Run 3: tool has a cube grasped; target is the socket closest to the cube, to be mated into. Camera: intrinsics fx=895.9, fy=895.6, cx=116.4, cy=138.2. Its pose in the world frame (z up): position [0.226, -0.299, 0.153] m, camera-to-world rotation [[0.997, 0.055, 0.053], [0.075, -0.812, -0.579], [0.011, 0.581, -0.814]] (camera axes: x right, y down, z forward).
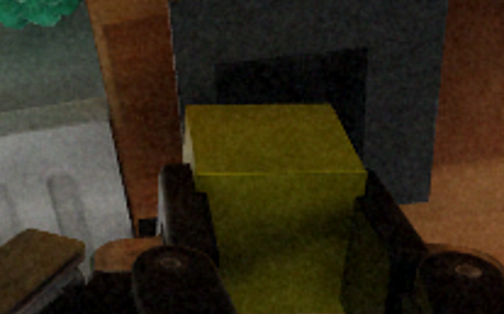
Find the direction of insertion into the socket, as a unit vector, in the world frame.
[0.00, 0.00, -1.00]
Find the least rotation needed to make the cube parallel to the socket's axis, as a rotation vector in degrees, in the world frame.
[9, 1, 0]
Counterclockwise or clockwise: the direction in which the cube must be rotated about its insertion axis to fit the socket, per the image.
counterclockwise
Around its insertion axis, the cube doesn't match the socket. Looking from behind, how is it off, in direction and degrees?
Clockwise by 7°
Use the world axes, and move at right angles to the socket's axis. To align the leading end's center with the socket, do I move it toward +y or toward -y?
+y
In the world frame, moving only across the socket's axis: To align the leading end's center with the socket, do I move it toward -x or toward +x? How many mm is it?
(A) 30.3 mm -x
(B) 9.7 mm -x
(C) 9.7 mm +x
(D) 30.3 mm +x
C
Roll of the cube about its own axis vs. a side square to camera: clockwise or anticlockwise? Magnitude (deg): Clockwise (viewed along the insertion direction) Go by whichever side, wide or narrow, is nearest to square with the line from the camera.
Clockwise, 18°
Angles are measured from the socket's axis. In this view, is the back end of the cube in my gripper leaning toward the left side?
No
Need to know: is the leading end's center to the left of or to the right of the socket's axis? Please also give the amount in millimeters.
Left, 10.3 mm
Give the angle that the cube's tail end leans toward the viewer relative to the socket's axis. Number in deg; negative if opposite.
9
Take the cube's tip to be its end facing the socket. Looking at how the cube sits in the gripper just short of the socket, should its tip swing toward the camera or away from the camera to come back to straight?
Its tip should swing 9° toward the camera.
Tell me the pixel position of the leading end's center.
(253, 169)
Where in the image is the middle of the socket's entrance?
(291, 119)
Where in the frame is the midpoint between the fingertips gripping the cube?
(264, 207)
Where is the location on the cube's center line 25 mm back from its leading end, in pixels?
(272, 236)
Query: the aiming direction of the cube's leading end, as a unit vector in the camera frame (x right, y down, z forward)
[0.00, -0.45, 0.89]
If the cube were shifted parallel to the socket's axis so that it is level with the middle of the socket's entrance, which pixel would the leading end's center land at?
(244, 129)
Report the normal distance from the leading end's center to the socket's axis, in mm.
10.3 mm
